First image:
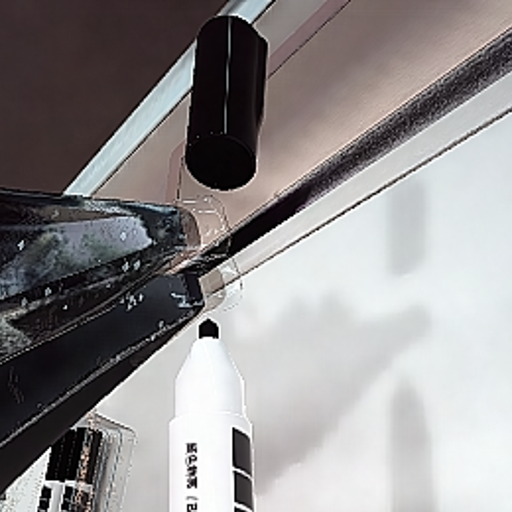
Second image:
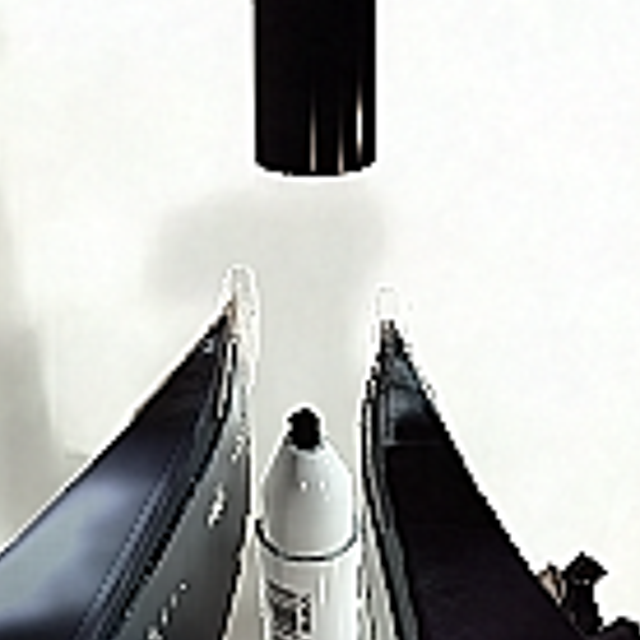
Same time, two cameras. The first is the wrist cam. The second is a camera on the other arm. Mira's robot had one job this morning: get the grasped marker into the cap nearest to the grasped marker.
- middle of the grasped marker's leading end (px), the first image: [208, 318]
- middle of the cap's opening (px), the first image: [220, 163]
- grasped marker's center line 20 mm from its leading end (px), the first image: [210, 411]
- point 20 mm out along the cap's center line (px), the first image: [214, 245]
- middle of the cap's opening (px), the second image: [314, 159]
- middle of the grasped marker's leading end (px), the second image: [303, 407]
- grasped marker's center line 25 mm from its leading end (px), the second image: [308, 535]
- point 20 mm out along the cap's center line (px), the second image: [316, 307]
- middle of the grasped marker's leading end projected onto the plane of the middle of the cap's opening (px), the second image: [297, 160]
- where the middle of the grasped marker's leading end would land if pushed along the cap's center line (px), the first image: [220, 171]
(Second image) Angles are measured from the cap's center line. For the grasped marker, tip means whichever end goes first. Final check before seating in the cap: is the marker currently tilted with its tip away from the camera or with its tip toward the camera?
It is tilted with its tip 5° toward the camera.
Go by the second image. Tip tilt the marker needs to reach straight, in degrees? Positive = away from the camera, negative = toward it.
+5°
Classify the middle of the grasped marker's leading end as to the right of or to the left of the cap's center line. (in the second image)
left
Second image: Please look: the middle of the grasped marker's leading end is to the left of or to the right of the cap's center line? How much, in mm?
left, 2.1 mm
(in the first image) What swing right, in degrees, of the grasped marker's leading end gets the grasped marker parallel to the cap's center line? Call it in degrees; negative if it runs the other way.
+5
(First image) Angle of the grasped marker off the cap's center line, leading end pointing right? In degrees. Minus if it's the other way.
-5
